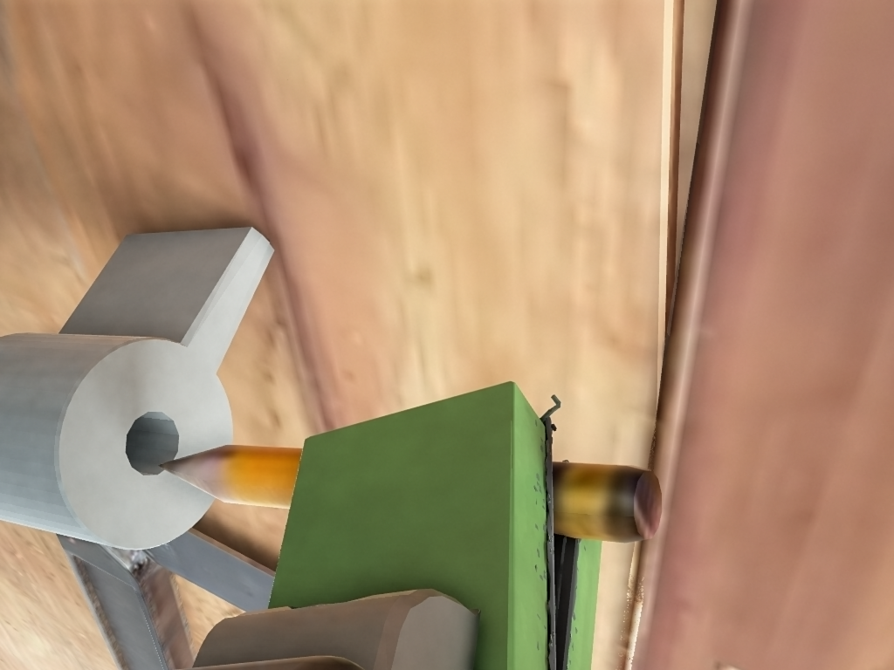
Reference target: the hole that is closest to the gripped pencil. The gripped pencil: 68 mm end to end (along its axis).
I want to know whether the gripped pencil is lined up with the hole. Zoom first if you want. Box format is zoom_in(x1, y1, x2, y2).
zoom_in(50, 330, 320, 600)
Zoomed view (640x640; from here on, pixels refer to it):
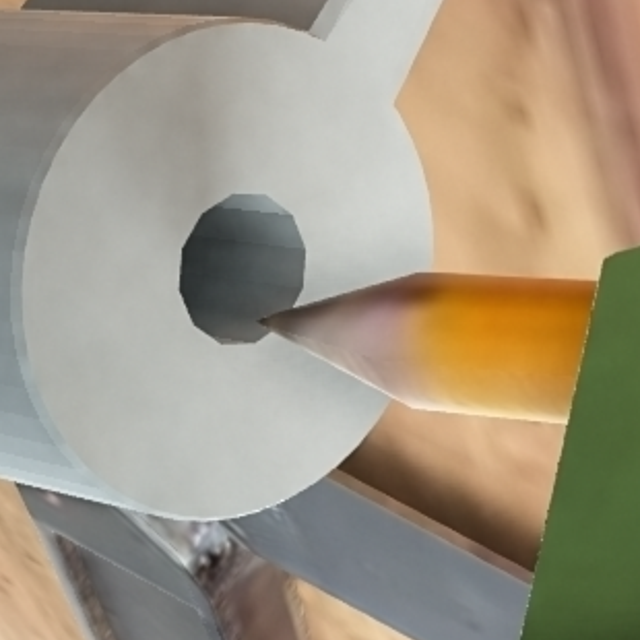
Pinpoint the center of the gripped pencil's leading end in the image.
(256, 321)
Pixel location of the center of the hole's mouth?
(243, 268)
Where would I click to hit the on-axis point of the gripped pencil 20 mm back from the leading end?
(521, 341)
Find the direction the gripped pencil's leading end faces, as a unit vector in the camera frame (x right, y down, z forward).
[-0.82, 0.02, 0.57]
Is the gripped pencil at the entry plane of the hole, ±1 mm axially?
no
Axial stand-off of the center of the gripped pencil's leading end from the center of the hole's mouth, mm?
4.3 mm
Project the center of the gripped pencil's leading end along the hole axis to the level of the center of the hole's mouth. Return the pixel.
(207, 314)
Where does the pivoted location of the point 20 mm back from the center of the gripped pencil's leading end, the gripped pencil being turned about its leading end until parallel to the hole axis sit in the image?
(509, 360)
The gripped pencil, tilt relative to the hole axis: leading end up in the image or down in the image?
down
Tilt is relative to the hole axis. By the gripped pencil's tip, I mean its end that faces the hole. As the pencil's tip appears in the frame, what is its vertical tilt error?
Tip tilted down
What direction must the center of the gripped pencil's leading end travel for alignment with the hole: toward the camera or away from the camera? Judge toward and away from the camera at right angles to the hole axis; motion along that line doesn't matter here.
away
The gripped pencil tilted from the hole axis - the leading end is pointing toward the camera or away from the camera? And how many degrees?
toward, 2°
